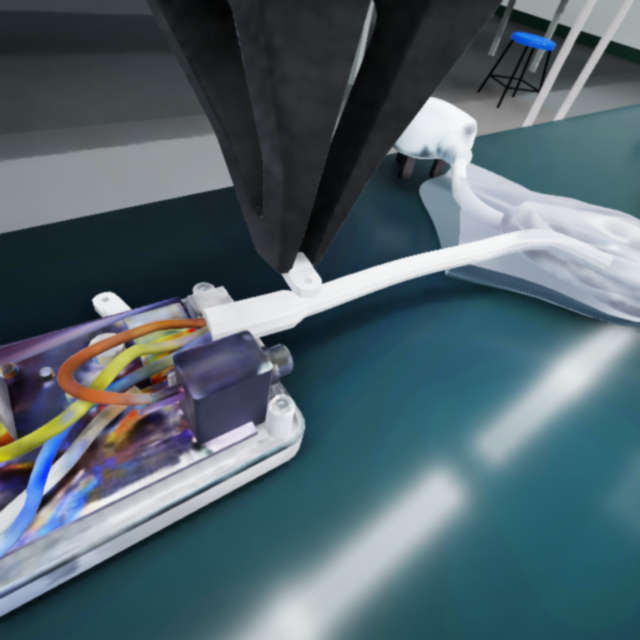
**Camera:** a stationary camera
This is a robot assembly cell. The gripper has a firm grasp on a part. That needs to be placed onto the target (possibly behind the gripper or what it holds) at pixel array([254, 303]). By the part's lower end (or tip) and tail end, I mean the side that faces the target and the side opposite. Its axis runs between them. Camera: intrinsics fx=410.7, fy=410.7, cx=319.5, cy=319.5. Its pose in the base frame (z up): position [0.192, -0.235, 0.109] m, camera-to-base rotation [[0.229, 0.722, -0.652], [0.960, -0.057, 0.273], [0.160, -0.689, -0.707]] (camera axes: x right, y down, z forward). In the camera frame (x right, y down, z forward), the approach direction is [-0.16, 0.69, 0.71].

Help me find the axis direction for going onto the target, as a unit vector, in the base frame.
[0.00, 0.00, -1.00]
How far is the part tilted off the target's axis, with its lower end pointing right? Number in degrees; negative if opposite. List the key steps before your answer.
Lower end at (294, 272)
10 mm back along its center line: (299, 243)
If it were straight, that would be at (299, 242)
The difference has a component of 0.5 px right
At about 3.85 px/mm, that's 0.5 / 3.85 = 0.1 mm
Its tail end leans asin(0.1 / 10) = 1° that way, so its lower end points left
So: -1
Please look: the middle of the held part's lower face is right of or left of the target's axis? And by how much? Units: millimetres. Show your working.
Lower end at (294, 272), target at (254, 303)
Gap along the axis ≈ 10.2 mm
Pushed straight on, it lands at (290, 299)
Its miss has a component of 36.0 px right
Scale that way ≈ 3.47 px/mm
Offset = 36.0 / 3.47 = 10.4 mm
So: 10.4 mm right
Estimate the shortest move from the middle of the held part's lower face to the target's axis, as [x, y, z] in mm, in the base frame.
[1.2, -10.9, 0.0]
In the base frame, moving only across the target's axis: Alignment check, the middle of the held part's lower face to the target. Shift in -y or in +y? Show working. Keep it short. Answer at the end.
Move right ≈ -10.4 mm, along [0.23, 0.97, 0.00]
Move away from the camera ≈ -3.6 mm, along [-0.97, 0.23, 0.00]
y: -10.4 × 0.97 + -3.6 × 0.23 = -10.9 mm
So: -y
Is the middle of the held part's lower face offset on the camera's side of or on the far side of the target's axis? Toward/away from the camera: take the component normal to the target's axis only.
Far side
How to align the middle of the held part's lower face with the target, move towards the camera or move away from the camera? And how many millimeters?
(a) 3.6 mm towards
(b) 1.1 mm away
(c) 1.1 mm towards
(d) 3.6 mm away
a
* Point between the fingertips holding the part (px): (287, 259)
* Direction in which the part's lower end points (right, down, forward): [-0.17, 0.68, 0.72]
